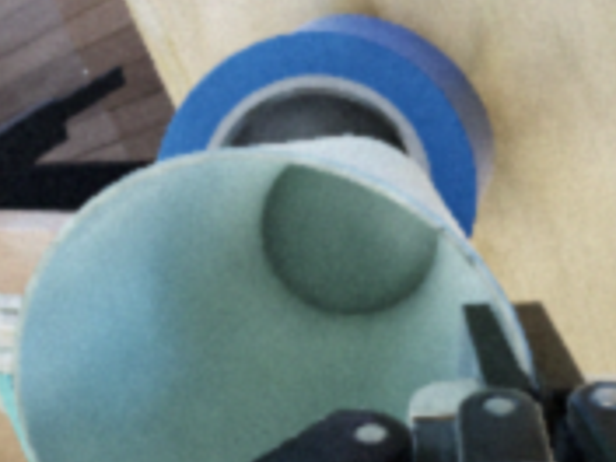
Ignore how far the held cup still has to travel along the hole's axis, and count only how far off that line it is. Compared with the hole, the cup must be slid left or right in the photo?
Left
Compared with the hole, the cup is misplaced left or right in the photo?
Right
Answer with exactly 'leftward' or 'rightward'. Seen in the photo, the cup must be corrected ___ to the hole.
leftward
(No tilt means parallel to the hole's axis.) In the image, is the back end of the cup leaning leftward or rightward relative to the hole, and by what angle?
Leftward, 7°
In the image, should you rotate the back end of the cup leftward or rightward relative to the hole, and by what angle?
Rightward, 7°
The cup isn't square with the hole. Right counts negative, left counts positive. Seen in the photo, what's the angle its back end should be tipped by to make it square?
-7°
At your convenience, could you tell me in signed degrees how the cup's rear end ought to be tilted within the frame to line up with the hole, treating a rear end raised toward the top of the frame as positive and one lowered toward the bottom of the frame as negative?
+14°
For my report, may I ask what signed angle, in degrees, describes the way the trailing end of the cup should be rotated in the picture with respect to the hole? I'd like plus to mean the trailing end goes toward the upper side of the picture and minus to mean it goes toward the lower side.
+14°
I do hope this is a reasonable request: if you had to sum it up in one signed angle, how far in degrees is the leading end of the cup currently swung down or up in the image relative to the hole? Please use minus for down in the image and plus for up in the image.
+14°
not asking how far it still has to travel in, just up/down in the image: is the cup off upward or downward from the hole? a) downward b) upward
a
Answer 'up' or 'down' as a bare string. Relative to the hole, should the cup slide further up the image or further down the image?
up
